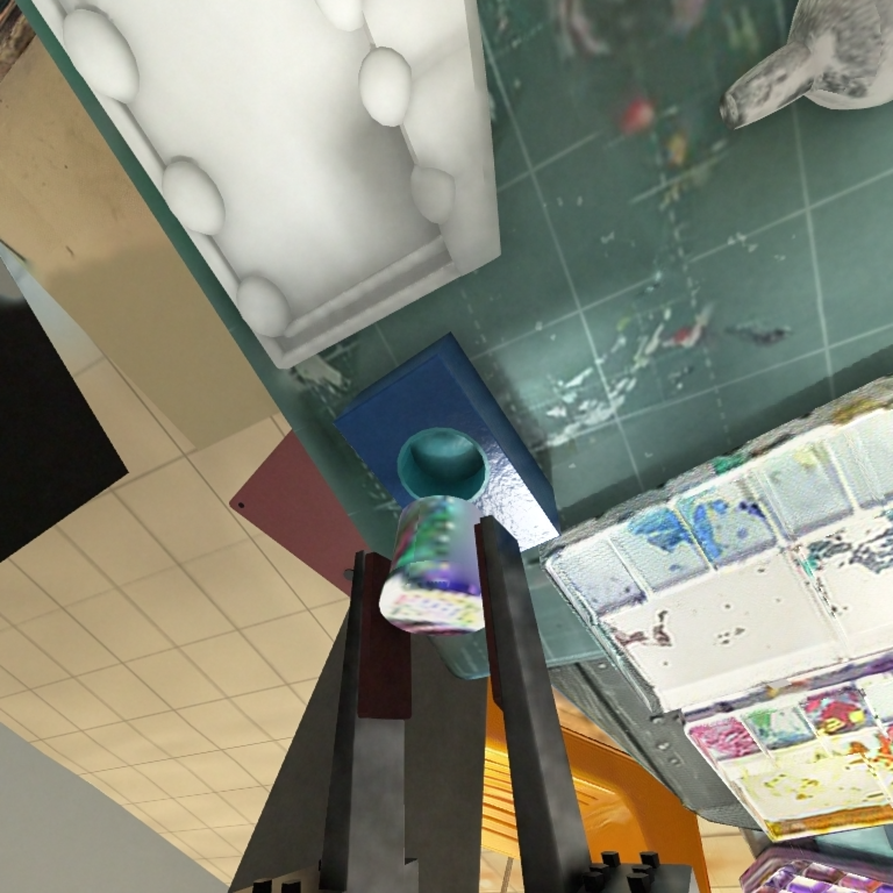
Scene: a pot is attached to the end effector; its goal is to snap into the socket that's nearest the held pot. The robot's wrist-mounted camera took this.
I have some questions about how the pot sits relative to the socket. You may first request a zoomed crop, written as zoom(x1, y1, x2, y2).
zoom(290, 380, 590, 680)
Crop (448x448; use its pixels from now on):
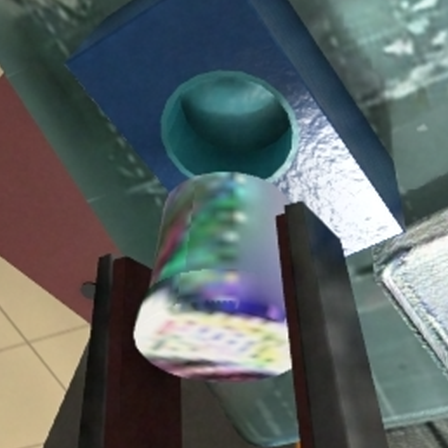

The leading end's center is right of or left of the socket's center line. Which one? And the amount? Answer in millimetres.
right, 4.1 mm

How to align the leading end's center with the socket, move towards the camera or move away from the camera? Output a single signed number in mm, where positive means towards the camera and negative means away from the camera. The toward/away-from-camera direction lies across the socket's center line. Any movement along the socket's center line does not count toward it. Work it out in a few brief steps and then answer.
Leading end at (227, 212), socket at (228, 134)
Gap along the axis ≈ 22.2 mm
Pushed straight in, it lands at (239, 159)
Its miss has a component of 21.4 px away from the camera
Scale that way ≈ 3.4 px/mm
Offset = 21.4 / 3.4 = 6.3 mm
Answer: 6.3

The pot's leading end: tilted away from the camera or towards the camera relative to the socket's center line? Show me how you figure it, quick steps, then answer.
Leading end at (227, 212)
30 mm back along its center line: (222, 344)
If it were straight, that would be at (204, 312)
The difference has a component of 32.2 px away from the camera
At about 3.93 px/mm, that's 32.2 / 3.93 = 8.2 mm
Its tail end leans asin(8.2 / 30) = 16° that way, so its leading end points towards the camera
Answer: towards

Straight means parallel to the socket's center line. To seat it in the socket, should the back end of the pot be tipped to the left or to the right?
left
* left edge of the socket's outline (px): (166, 118)
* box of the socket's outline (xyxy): [166, 76, 292, 187]
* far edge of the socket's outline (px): (216, 185)
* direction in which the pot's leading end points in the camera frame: [0.03, -0.70, 0.72]
